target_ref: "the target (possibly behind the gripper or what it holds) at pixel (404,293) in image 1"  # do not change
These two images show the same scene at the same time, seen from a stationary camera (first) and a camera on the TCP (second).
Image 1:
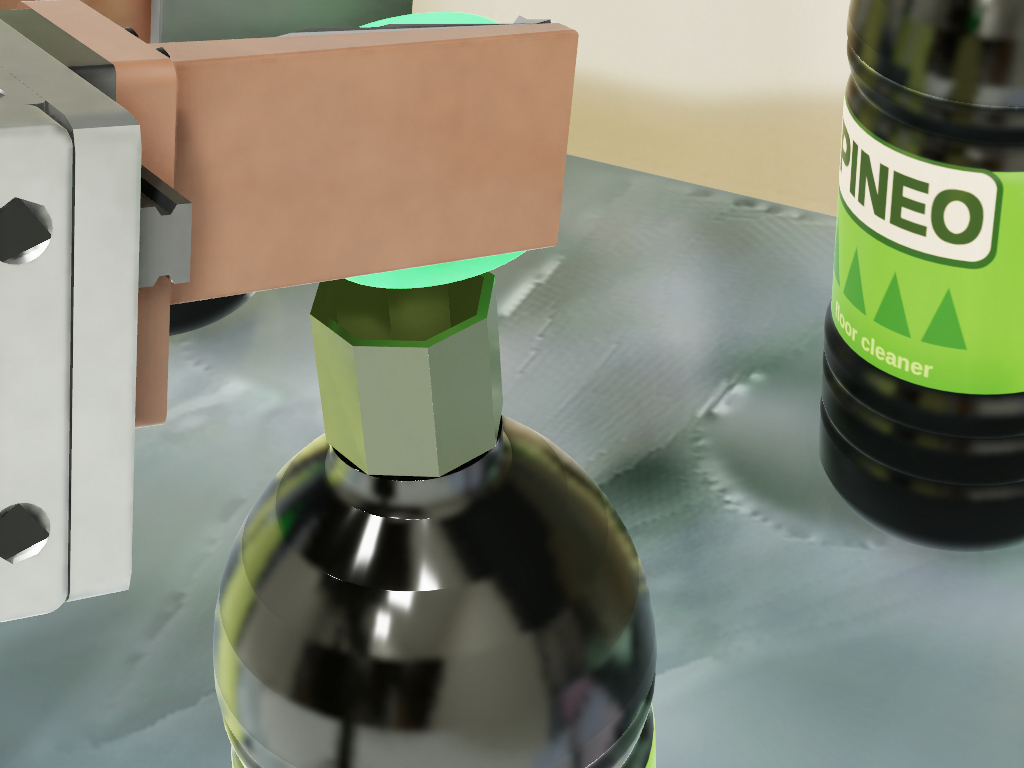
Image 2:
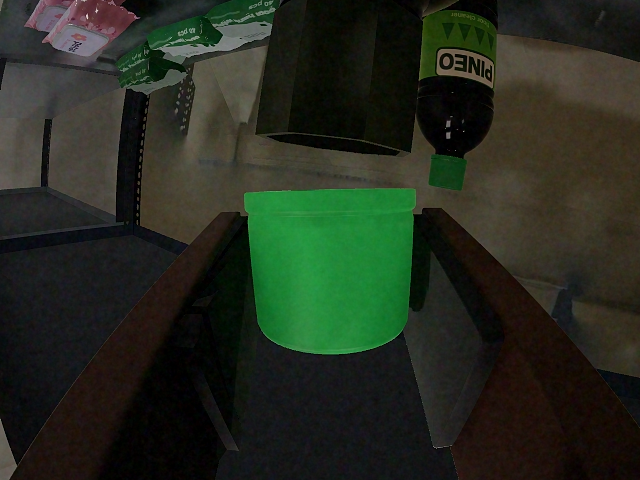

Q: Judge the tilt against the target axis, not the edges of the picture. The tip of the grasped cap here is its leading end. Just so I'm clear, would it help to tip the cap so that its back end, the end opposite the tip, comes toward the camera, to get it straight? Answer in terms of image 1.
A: Yes

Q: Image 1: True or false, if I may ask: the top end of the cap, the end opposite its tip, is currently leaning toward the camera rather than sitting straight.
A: False

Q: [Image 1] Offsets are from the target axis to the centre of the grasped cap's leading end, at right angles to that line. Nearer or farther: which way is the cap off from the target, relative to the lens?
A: Farther

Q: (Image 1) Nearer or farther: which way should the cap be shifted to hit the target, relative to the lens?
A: Nearer

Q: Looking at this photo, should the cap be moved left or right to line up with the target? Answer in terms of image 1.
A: It should be moved left.

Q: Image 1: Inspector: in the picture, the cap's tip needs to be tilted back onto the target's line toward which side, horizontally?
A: Left

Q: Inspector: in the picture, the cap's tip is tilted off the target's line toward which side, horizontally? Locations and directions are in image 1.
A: Right
